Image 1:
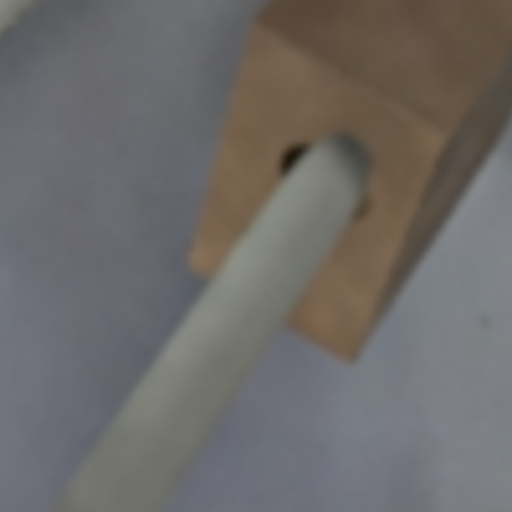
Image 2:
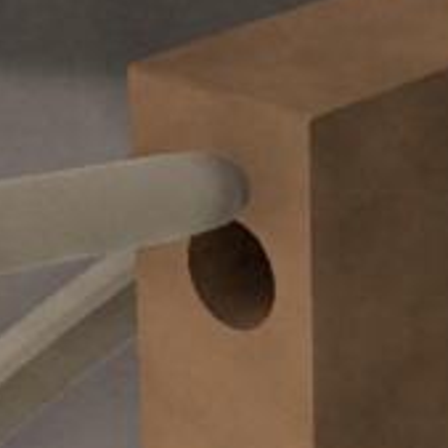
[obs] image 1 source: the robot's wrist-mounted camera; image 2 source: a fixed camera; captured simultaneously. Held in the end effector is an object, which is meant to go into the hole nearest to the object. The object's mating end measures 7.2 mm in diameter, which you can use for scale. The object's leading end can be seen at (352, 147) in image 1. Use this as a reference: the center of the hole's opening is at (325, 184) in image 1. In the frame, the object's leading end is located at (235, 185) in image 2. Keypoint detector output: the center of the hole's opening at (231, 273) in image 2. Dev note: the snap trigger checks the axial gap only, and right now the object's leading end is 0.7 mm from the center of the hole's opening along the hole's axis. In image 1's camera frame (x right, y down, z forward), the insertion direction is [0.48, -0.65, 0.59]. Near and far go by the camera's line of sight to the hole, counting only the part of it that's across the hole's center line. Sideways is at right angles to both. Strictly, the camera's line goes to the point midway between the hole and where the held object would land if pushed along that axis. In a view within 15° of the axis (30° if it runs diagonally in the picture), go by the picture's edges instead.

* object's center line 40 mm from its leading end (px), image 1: (157, 436)
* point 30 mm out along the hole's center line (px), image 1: (162, 407)
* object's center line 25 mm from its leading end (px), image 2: (32, 221)
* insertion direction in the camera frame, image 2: [0.60, -0.30, 0.74]
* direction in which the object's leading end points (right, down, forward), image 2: [0.55, -0.15, 0.82]
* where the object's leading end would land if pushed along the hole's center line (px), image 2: (240, 183)
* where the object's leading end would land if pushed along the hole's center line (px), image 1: (355, 142)

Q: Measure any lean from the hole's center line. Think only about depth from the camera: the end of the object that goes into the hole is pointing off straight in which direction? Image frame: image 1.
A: Away from the camera

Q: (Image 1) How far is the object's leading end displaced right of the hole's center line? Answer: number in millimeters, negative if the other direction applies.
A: 0.0

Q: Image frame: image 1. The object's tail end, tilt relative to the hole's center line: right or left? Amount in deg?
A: right, 1°

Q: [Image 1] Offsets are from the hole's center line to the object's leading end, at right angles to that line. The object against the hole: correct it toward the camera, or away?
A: away
